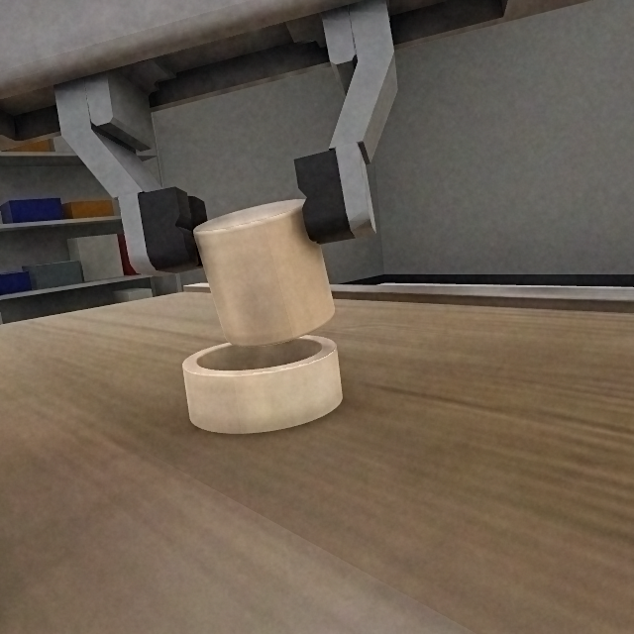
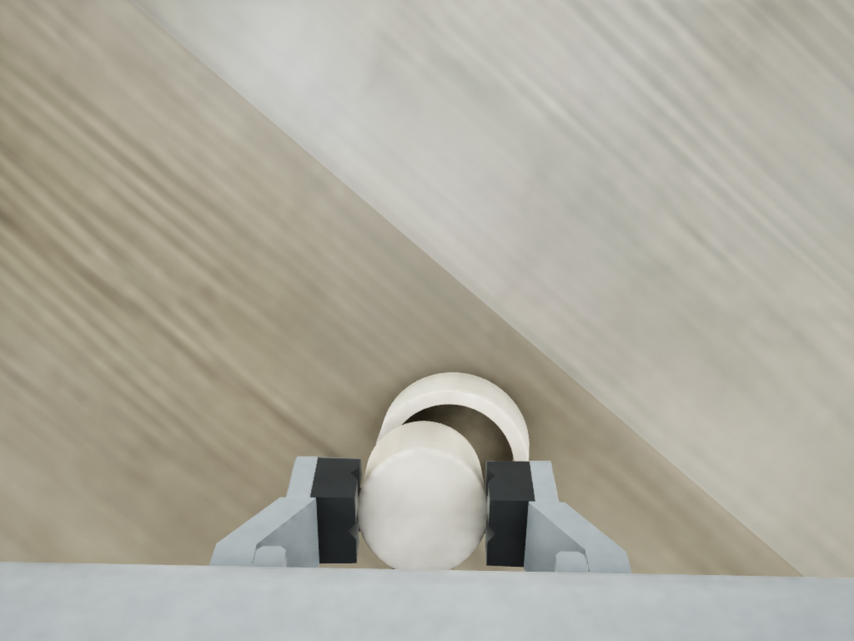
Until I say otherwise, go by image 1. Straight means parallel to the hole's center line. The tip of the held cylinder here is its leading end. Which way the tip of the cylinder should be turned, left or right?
It should be turned to the left.
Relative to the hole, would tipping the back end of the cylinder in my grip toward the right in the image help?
Yes
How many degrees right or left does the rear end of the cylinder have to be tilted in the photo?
8° right.
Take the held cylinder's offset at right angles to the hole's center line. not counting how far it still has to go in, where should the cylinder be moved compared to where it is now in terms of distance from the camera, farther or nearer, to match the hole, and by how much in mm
farther, 1.0 mm
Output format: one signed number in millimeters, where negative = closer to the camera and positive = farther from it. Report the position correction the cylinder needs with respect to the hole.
1.0
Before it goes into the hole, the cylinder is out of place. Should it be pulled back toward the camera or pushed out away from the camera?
Pushed out
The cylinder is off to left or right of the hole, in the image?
Right
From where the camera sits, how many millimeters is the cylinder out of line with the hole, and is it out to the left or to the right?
6.1 mm, to the right
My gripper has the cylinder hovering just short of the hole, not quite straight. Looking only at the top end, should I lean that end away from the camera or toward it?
Away from the camera.
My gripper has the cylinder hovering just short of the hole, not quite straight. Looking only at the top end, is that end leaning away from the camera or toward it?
Toward the camera.
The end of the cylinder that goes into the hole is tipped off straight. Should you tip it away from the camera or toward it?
toward
